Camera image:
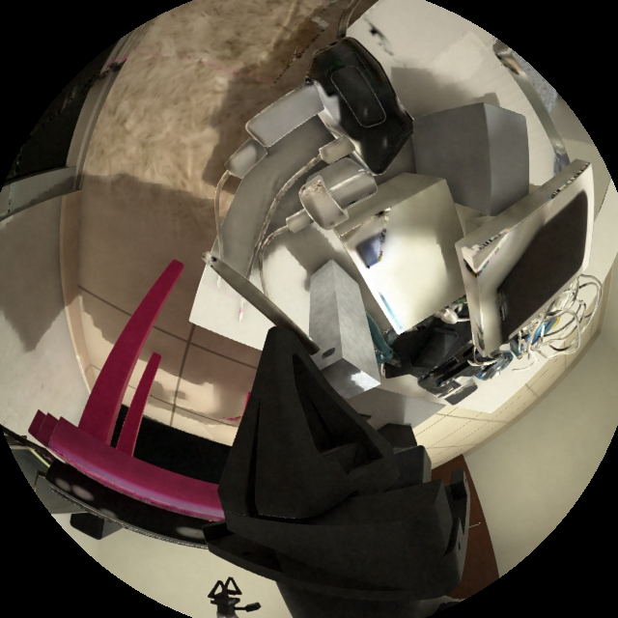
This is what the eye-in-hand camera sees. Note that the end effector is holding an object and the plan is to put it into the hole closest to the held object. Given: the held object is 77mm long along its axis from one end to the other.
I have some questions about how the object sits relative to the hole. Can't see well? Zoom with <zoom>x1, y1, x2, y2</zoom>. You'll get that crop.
<zoom>250, 300, 350, 400</zoom>
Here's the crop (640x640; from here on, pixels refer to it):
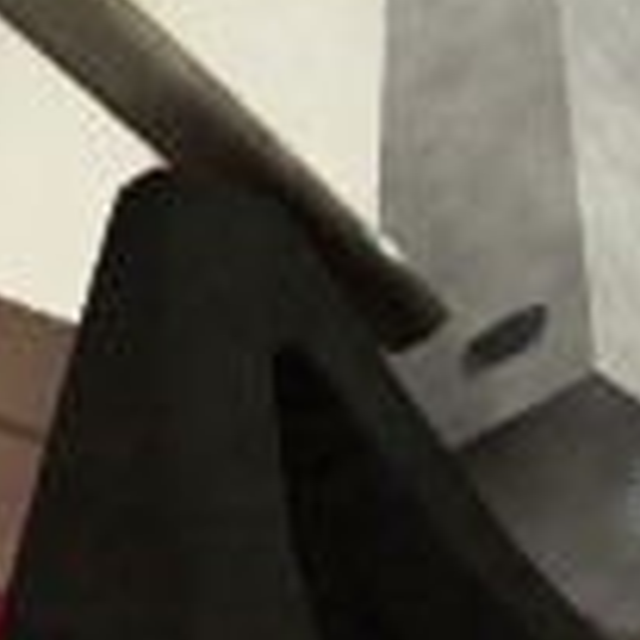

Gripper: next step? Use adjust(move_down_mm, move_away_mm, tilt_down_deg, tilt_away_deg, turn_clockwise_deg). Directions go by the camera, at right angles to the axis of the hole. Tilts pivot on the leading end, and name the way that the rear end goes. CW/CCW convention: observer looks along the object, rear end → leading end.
adjust(-3.1, -5.7, 6, -14, 0)

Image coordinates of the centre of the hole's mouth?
(503, 340)

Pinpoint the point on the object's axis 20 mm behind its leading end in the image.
(245, 181)

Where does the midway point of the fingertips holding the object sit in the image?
(198, 188)

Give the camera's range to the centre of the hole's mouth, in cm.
11.6 cm

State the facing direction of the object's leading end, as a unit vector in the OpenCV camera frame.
[0.73, 0.66, 0.20]

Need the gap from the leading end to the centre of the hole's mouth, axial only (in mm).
2.2

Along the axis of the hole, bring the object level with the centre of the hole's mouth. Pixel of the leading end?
(448, 349)
